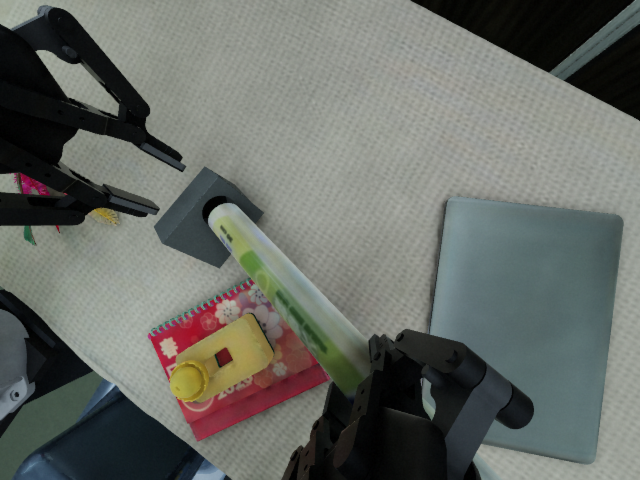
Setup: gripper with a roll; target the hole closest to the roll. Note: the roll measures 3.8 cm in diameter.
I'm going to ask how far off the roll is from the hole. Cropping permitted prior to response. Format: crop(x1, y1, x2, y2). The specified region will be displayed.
crop(180, 170, 320, 310)
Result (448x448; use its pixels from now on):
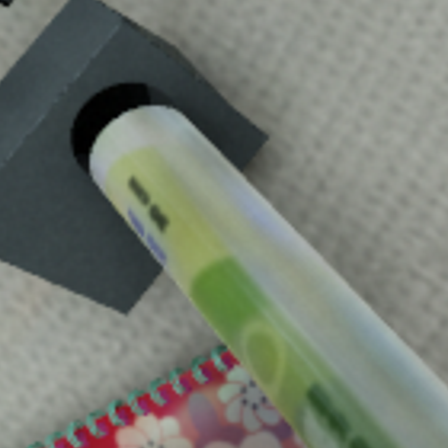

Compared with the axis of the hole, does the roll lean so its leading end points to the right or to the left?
left

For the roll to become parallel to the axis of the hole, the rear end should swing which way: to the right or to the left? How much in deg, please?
left, 3 degrees
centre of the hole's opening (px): (129, 135)
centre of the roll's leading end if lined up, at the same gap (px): (134, 139)
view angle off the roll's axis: 43 degrees
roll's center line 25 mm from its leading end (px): (177, 189)
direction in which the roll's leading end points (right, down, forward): [-0.67, -0.59, 0.46]
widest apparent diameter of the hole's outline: 114 px
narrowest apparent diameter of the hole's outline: 101 px

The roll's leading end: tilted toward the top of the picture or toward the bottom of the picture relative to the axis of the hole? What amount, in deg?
up, 13 degrees

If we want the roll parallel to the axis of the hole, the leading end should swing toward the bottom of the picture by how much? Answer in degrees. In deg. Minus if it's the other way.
13
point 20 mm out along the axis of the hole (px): (152, 156)
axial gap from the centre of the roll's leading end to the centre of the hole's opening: 4.3 mm
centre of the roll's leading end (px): (141, 150)

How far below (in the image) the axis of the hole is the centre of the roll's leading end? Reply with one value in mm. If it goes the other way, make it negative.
4.6
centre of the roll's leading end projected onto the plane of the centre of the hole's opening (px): (137, 145)
